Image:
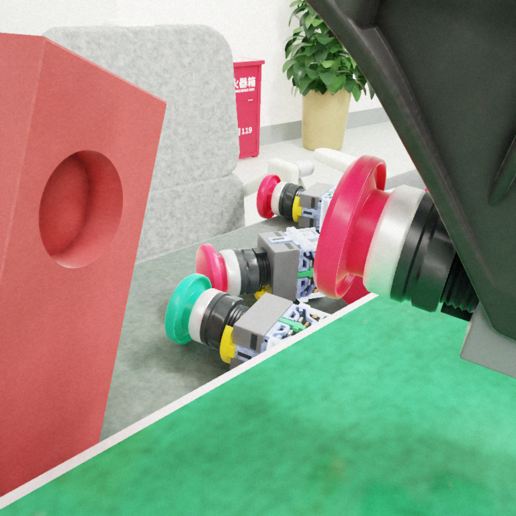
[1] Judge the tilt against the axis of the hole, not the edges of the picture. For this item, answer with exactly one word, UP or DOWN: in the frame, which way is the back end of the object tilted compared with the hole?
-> DOWN

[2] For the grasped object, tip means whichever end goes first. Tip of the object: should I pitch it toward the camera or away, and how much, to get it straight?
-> Away, 3°

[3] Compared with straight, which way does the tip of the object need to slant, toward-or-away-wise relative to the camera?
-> Away from the camera

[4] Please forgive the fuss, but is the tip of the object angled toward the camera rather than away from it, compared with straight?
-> Yes

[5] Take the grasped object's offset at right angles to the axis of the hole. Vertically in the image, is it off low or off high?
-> High

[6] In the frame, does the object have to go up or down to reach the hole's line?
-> It has to go down in the frame.

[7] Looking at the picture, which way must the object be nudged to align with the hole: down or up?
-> Down

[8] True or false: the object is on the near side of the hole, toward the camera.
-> True

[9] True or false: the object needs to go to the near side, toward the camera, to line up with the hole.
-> False
